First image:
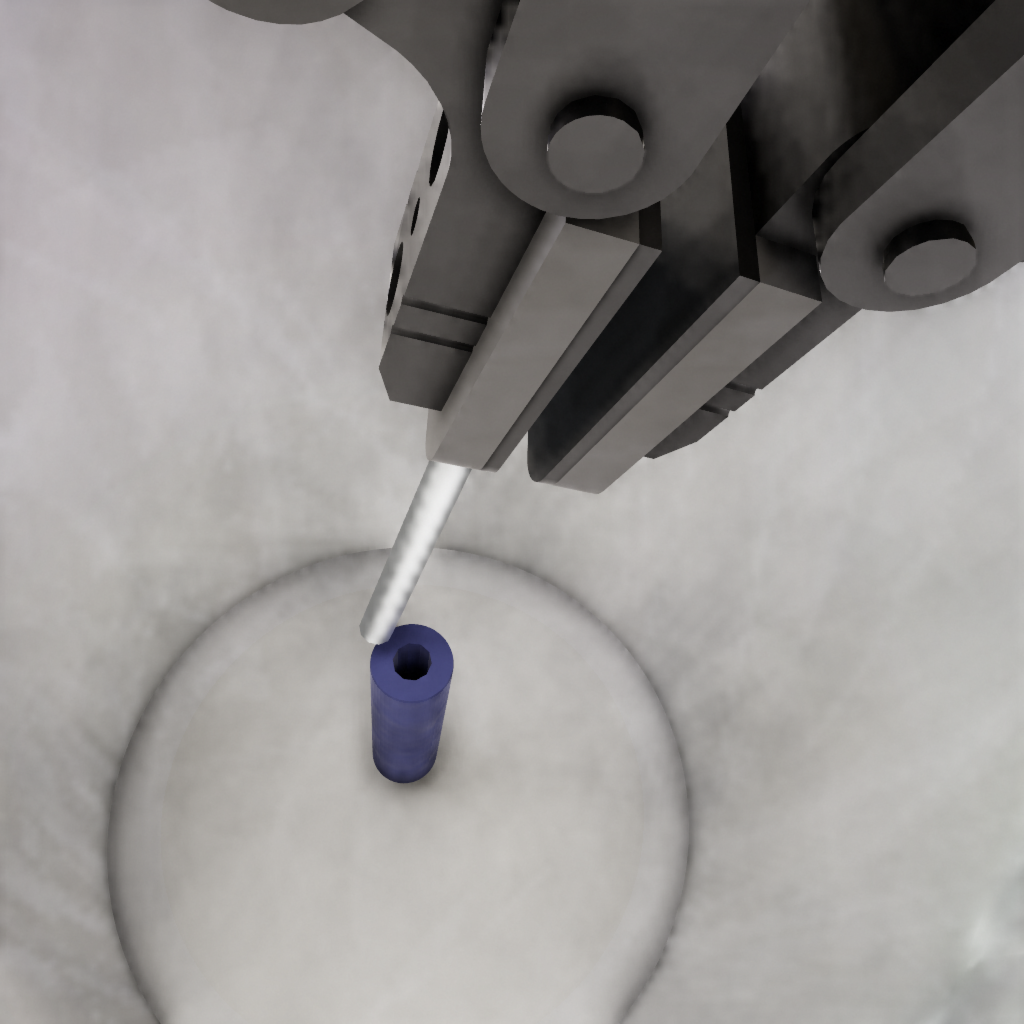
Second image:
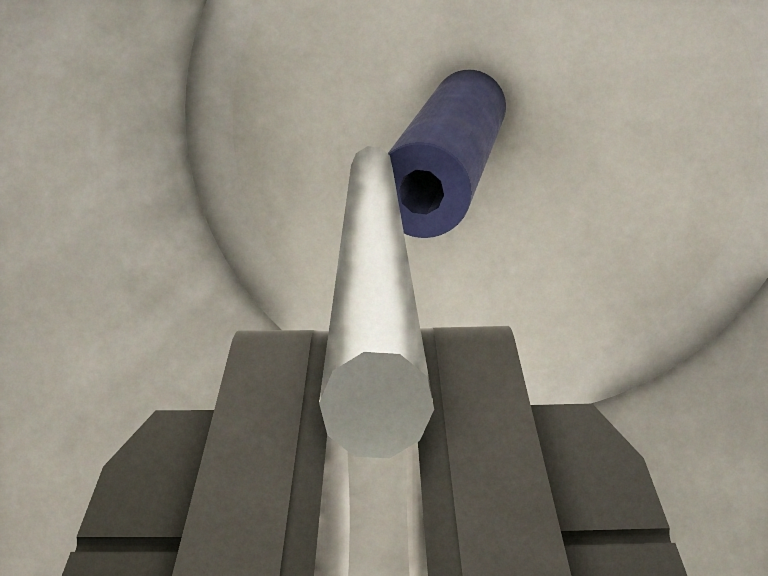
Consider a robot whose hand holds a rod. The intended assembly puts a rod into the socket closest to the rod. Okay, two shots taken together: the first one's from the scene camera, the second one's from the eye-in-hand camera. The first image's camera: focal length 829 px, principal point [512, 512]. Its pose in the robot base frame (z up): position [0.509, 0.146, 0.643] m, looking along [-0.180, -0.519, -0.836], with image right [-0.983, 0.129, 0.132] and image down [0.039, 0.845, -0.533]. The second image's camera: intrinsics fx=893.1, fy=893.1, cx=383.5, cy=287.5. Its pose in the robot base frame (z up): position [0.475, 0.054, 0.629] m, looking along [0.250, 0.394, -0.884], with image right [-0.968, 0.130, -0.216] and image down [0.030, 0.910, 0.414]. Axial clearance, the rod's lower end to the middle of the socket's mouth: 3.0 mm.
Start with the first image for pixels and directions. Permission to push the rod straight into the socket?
No. Tilt the rod's tail end 14 degrees to the left and 9 degrees nearer to the camera, pivoting on its leading end. Move the rod 6 mm to the right and 4 mm nearer to the camera. Then slide it straight in.
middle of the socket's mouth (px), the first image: [412, 661]
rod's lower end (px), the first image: [376, 629]
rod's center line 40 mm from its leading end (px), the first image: [447, 472]
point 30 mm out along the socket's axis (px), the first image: [419, 579]
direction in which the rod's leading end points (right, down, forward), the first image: [-0.35, 0.63, 0.69]
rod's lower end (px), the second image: [371, 167]
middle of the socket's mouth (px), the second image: [421, 192]
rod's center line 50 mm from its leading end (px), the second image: [374, 253]
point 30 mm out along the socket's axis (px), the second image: [373, 277]
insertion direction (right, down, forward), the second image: [0.22, -0.41, 0.88]
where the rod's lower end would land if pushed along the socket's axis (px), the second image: [376, 160]
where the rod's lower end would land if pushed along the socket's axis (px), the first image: [376, 636]
